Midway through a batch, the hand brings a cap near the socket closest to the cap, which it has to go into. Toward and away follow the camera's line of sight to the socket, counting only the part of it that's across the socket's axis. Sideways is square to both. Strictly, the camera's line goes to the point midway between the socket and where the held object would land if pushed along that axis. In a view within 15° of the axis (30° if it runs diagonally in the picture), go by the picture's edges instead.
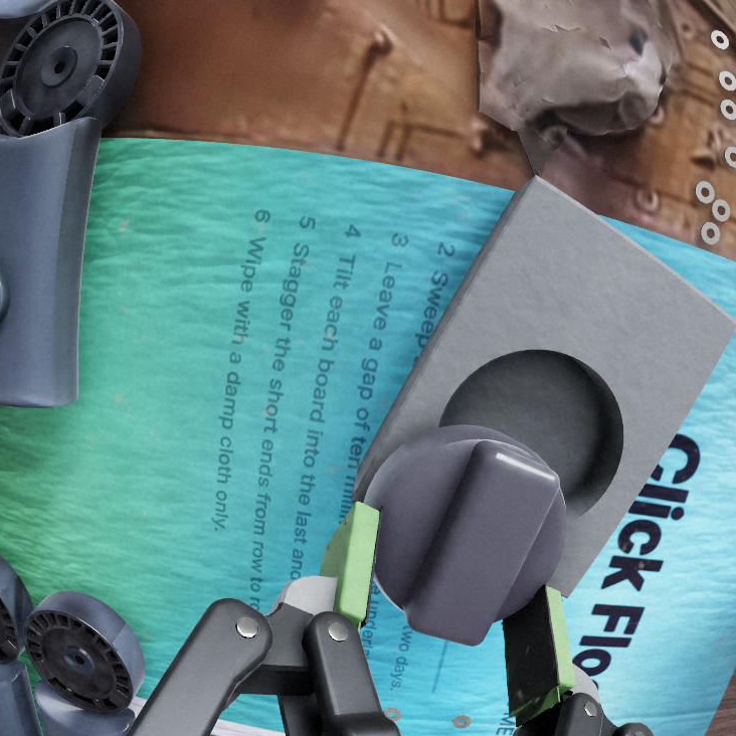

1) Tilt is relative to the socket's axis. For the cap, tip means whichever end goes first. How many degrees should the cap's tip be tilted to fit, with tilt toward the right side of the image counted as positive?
9.7°
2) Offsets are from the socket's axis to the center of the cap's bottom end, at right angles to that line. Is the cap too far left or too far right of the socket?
left
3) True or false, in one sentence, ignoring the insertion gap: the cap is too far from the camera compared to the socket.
True, it is too far from the camera.
